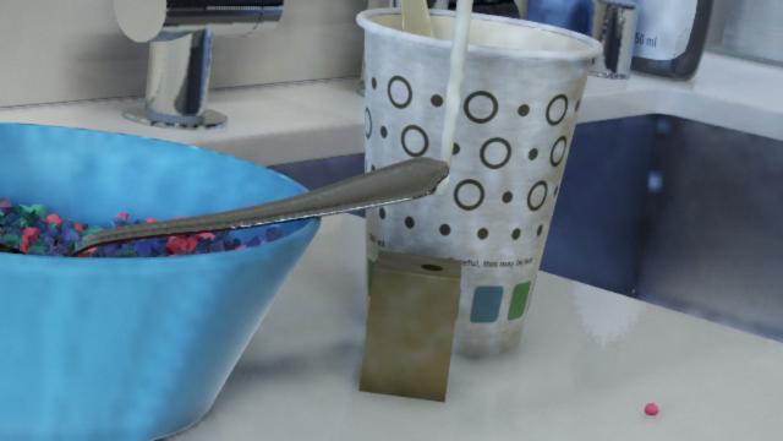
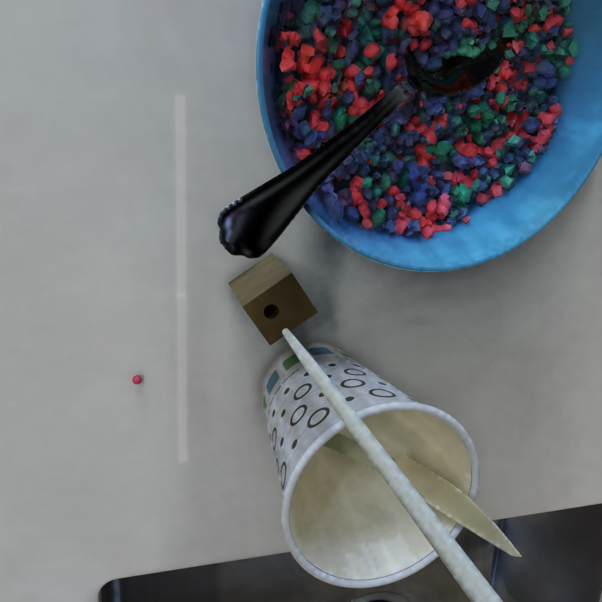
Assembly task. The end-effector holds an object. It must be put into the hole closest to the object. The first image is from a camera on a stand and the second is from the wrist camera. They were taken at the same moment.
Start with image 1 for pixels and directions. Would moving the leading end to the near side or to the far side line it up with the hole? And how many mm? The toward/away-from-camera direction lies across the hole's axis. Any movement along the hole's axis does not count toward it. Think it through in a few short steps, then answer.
Image 1: leading end at (441, 195), hole at (431, 267)
Image 2: leading end at (285, 331), hole at (271, 311)
Let g be the gap along the axis, d the offset away from image 1's camera, and s the offset to the right in image 1
s ≈ 0.0 mm
In image 1 it looks 24.1 mm out along the axis: 0.97 g + 0.25 d = 24.1
In image 2 it looks 10.8 mm out along the axis: 0.38 g + 0.92 d - 0.02 s = 10.8
Solving: g = 24.4 mm, d = 1.7 mm
=> 1.7 mm to the near side
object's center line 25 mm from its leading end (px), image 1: (450, 120)
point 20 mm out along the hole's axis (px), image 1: (439, 209)
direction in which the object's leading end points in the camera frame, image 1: [-0.11, 0.97, 0.23]
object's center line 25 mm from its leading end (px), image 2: (300, 352)
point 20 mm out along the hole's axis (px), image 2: (281, 325)
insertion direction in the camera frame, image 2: [-0.27, -0.29, 0.92]
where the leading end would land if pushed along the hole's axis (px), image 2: (272, 314)
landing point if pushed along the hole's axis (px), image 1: (432, 266)

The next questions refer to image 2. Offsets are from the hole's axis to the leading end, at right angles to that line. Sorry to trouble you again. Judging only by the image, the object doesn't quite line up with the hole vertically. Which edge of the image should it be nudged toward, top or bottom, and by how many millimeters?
Top, 1.3 mm

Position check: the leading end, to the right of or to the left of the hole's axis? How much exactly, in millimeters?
0.8 mm right
